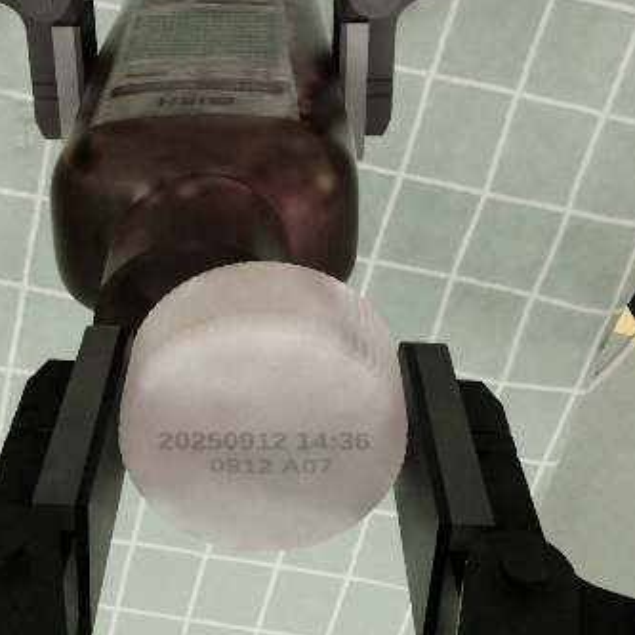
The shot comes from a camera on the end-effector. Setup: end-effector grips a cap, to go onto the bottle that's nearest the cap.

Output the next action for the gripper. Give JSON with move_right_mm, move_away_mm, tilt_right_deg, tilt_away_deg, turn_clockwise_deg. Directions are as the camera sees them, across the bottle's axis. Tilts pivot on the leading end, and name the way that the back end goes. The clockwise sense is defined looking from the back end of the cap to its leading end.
{"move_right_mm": -11.2, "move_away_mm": 2.6, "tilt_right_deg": 1, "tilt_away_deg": 0, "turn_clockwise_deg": 0}

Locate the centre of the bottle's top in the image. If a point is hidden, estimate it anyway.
(195, 329)

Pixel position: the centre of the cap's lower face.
(263, 375)

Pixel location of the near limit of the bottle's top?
(197, 239)

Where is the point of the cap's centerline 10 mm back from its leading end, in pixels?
(263, 420)

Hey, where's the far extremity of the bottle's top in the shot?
(193, 412)

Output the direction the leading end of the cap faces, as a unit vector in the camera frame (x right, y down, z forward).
[0.01, -0.37, 0.93]

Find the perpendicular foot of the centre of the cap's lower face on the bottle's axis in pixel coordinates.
(190, 387)

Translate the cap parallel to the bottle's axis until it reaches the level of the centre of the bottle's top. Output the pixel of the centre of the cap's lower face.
(263, 318)

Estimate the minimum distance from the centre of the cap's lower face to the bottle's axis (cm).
1.2
